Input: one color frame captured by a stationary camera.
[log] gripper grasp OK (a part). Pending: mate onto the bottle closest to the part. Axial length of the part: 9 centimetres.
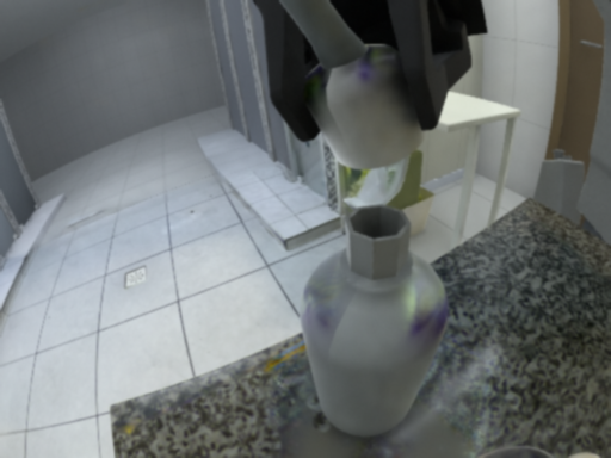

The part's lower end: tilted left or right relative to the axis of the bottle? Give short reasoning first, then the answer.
Lower end at [378, 135]
30 mm back along its center line: [331, 27]
If it were straight, that would be at [370, 17]
The difference has a component of 38.3 px left
At about 4.6 px/mm, that's 38.3 / 4.6 = 8.3 mm
Its top leans asin(8.3 / 30) = 16° that way, so its lower end points right
=> Right

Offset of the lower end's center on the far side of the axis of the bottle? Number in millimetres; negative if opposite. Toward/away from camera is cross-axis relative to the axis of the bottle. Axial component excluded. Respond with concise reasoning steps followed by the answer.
Lower end at [378, 135], bottle at [377, 221]
Gap along the axis ≈ 26.0 mm
Pushed straight on, it lands at [378, 220]
Its miss has a component of 0.6 px away from the camera
Scale that way ≈ 1.88 px/mm
Offset = 0.6 / 1.88 = 0.3 mm
=> 0.3

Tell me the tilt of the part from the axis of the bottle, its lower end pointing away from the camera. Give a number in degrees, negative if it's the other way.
18
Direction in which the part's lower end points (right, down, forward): [0.44, 0.58, 0.68]
